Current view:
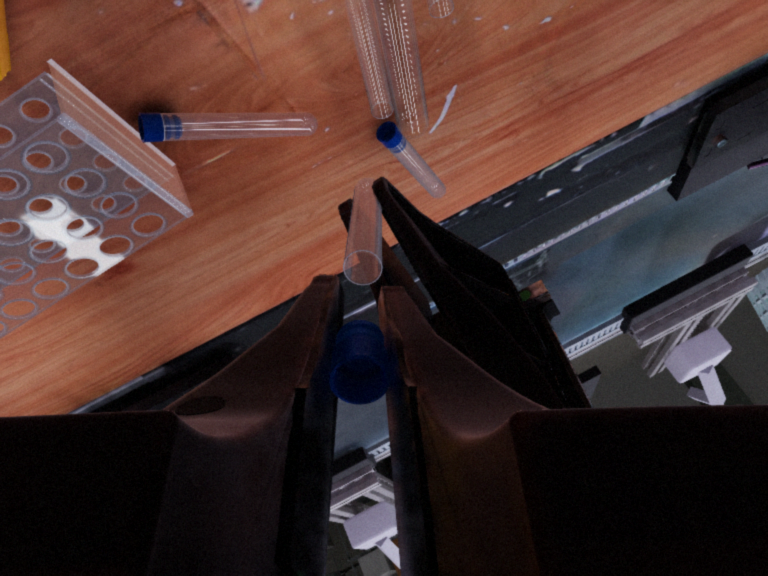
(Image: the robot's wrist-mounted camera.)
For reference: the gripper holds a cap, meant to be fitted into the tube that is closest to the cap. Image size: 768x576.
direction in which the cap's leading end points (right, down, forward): [-0.03, -0.48, 0.88]
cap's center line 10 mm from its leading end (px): (359, 361)
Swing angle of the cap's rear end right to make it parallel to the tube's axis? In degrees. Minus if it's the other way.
-2
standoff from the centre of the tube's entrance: 45.5 mm
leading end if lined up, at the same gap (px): (356, 353)
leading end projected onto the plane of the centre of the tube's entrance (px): (365, 253)
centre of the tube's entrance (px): (362, 268)
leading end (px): (360, 336)
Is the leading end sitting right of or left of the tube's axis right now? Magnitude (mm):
0.5 mm right
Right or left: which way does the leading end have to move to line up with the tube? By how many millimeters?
0.5 mm left
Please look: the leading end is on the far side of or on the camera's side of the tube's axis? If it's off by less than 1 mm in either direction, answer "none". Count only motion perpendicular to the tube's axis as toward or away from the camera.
camera's side
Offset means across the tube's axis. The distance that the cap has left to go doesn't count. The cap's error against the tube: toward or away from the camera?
Toward
